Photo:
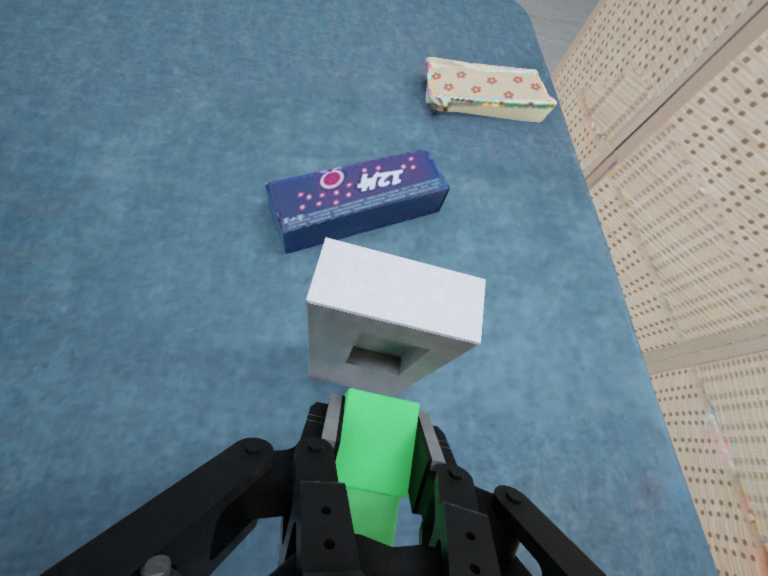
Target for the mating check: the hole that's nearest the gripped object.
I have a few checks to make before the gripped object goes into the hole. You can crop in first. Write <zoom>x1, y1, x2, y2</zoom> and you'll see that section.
<zoom>220, 256, 540, 576</zoom>
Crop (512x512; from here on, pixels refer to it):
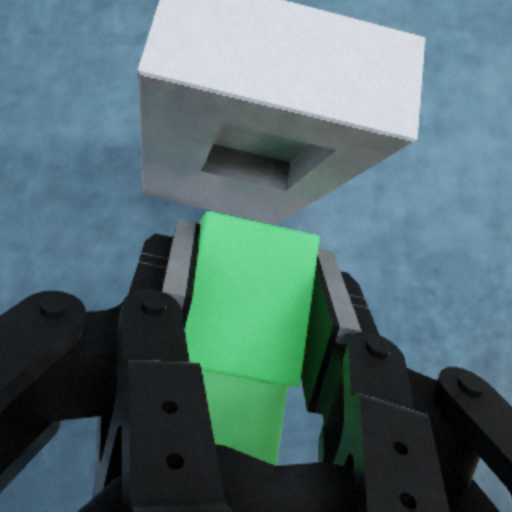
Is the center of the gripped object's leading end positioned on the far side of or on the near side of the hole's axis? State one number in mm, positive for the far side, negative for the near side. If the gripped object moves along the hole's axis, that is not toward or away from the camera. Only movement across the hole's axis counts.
4.4
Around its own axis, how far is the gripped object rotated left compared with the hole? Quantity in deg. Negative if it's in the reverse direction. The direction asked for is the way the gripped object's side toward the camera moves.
0
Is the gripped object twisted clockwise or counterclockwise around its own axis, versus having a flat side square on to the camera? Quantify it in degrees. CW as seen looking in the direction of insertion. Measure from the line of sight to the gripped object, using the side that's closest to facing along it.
Clockwise, 8 degrees
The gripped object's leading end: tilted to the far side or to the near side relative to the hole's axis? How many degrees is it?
0 degrees
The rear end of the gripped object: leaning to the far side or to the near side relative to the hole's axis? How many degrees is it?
0 degrees
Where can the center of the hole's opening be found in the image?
(258, 162)
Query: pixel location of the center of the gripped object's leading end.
(244, 235)
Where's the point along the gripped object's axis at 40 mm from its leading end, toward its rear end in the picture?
(216, 380)
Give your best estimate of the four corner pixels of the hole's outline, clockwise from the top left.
(221, 122), (336, 150), (285, 191), (201, 171)
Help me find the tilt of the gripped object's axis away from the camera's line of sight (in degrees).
82 degrees
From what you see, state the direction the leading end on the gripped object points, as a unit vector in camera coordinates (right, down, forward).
[0.18, -0.88, 0.43]
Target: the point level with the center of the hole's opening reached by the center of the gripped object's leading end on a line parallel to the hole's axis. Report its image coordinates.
(258, 165)
